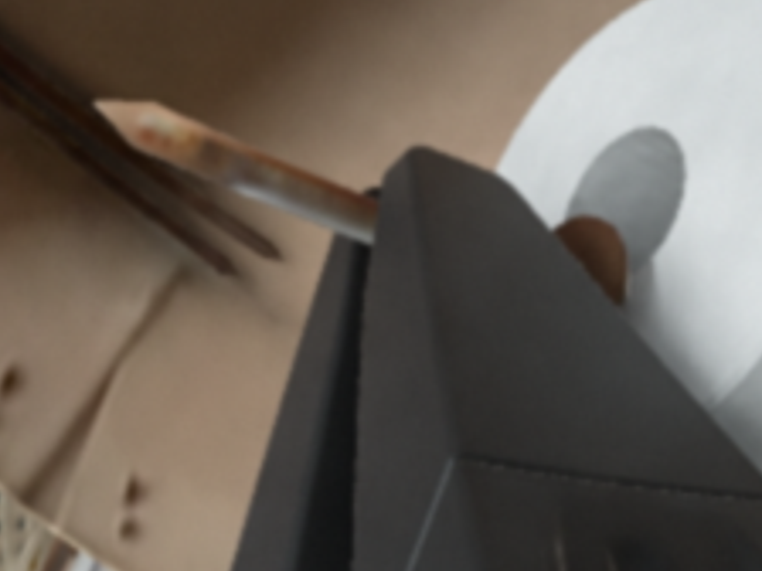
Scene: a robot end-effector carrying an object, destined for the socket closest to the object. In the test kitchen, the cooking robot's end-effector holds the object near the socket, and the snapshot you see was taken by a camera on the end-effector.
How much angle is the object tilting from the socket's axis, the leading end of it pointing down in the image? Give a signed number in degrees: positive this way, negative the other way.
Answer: -4
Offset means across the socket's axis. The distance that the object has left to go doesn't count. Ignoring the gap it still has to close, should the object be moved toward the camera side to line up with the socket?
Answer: No
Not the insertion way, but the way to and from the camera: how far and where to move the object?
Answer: 4.7 mm farther from the camera
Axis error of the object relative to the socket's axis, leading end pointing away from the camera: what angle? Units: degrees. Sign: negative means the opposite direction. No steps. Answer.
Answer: 1
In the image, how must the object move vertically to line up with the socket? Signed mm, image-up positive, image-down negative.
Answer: +9.5 mm
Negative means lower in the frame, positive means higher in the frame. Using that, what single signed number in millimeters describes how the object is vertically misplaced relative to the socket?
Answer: -9.5 mm
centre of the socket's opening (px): (621, 205)
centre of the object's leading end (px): (579, 299)
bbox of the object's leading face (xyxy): [526, 221, 637, 379]
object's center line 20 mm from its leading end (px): (388, 229)
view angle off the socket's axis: 54°
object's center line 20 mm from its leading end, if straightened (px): (394, 214)
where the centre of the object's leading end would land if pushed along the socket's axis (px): (603, 309)
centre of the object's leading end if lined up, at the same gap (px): (598, 193)
